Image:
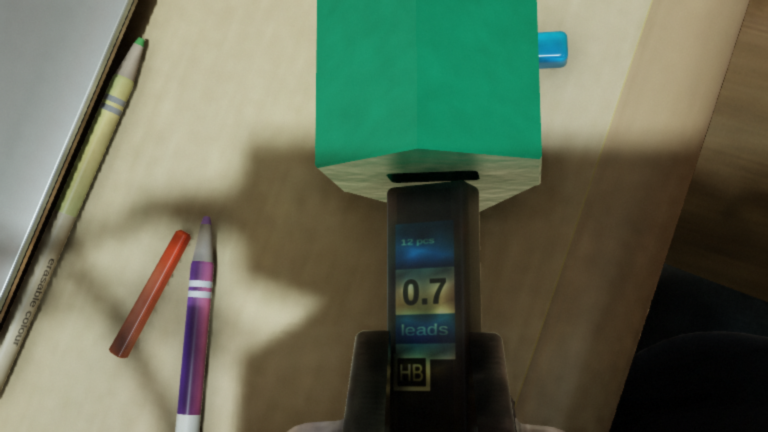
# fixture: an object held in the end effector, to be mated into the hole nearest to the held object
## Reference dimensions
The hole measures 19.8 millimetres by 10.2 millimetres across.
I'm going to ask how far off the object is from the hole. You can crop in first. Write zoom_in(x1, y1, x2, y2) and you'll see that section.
zoom_in(220, 72, 580, 432)
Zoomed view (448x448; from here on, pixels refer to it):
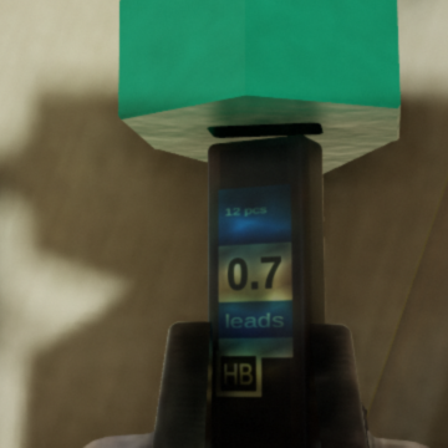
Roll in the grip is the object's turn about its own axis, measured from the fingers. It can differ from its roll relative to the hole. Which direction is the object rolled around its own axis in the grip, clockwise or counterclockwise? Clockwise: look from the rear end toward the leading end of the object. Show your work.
Across its leading end, its midline runs from [216, 147] to [315, 137]
Square in the fingers, that would run from [211, 143] to [318, 142]
So it's rolled about 24° counterclockwise
Answer: Counterclockwise
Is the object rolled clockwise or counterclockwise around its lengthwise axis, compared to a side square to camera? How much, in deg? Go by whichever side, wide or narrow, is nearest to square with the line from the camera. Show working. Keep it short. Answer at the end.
Across its leading end, its midline runs from [216, 147] to [315, 137]
Square to the camera, that would run from [211, 143] to [318, 142]
So it's rolled about 23° counterclockwise
Answer: 23 degrees counterclockwise
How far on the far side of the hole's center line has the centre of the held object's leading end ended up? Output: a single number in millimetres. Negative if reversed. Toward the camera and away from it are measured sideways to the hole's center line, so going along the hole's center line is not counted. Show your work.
Leading end at [264, 142], hole at [265, 130]
Gap along the axis ≈ 2.2 mm
Pushed straight in, it lands at [264, 130]
Its miss has a component of 0.1 px closer to the camera
Scale that way ≈ 1.18 px/mm
Offset = 0.1 / 1.18 = 0.1 mm
Answer: -0.1
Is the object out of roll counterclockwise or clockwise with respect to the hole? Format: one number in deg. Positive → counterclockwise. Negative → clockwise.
17
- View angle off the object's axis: 78 degrees
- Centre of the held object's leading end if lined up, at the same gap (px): [265, 143]
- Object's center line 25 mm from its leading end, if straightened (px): [266, 285]
